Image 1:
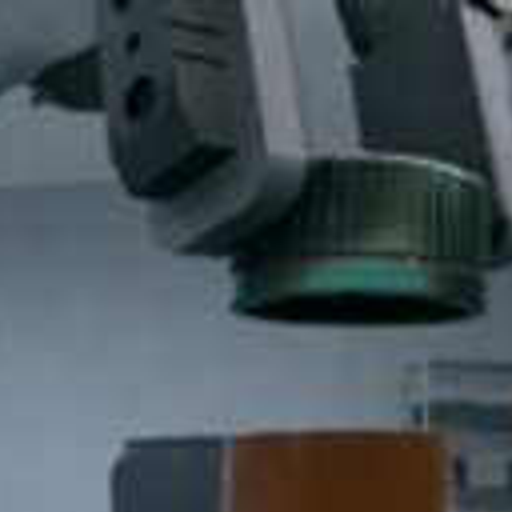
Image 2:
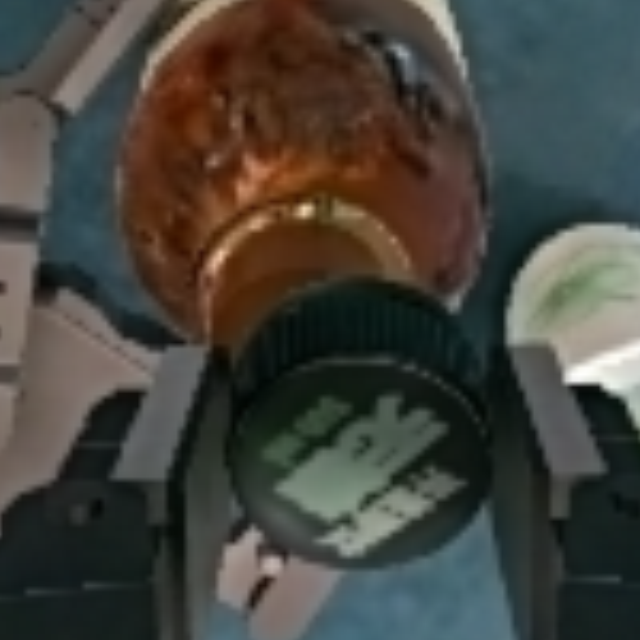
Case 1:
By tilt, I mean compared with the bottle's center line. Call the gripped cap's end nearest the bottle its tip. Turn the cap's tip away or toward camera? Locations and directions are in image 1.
toward

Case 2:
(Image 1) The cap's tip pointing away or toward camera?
away

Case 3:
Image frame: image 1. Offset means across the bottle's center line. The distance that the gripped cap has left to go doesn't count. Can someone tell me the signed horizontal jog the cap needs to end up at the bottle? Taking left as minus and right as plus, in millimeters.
-2 mm

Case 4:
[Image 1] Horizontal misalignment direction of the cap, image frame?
right

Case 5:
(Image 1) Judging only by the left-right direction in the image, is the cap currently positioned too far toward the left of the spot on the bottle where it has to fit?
No

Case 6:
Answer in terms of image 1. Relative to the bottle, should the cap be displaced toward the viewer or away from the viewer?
Toward the viewer

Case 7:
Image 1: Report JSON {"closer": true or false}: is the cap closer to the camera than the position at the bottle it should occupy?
{"closer": false}
